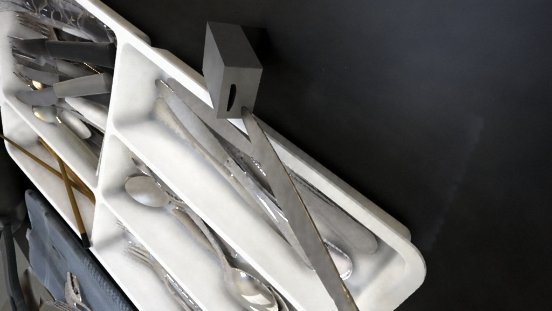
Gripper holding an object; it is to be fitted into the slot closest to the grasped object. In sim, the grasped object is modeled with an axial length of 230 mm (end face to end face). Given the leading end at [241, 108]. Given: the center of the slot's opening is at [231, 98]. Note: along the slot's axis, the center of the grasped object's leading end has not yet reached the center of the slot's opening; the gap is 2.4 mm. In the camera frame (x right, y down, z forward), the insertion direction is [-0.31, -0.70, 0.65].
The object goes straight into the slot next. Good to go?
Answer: Not yet. Swing the object's back end 4.5° left, pivoting on its leading end. Shift the object 3.1 mm left and 7.3 mm closer to the camera. Then slide it straight in.
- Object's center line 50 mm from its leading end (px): [273, 166]
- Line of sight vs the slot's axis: 37.0°
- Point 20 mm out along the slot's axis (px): [240, 120]
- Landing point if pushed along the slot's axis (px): [240, 106]
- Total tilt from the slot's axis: 4.8°
